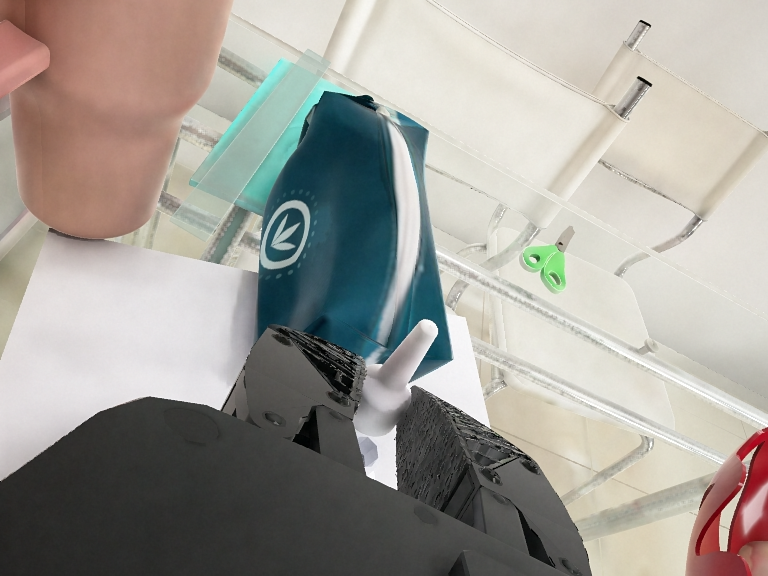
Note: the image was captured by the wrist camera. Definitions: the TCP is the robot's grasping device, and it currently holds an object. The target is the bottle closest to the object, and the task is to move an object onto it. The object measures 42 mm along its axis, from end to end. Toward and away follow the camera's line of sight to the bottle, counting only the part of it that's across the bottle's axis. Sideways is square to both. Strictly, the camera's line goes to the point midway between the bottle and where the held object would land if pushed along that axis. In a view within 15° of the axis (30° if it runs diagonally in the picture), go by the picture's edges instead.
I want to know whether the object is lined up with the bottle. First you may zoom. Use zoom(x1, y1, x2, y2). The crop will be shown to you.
zoom(250, 270, 490, 510)
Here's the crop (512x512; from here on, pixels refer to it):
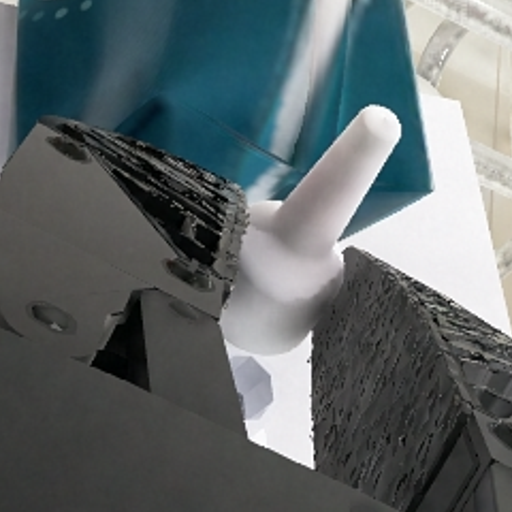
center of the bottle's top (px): (243,387)
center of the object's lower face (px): (250,304)
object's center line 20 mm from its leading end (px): (309,223)
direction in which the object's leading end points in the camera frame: [-0.44, 0.71, 0.54]
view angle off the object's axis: 45°
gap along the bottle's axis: 23.6 mm
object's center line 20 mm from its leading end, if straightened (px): (310,248)
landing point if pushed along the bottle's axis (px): (191,359)
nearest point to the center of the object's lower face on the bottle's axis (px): (306,335)
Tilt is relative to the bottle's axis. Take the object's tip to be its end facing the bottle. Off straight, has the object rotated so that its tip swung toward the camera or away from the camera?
Toward the camera
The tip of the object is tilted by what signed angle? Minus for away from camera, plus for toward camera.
+9°
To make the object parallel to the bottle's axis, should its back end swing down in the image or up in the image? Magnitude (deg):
8° down
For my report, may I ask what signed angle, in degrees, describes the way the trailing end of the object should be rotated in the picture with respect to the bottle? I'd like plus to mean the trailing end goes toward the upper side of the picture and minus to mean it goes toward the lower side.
-8°
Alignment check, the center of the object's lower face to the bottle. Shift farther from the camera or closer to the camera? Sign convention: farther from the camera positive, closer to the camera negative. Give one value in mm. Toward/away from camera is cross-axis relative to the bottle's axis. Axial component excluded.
4.5
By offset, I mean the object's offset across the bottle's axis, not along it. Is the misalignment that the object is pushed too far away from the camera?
No
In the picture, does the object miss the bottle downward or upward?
It misses upward in the picture.
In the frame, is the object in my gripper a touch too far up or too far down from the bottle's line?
up
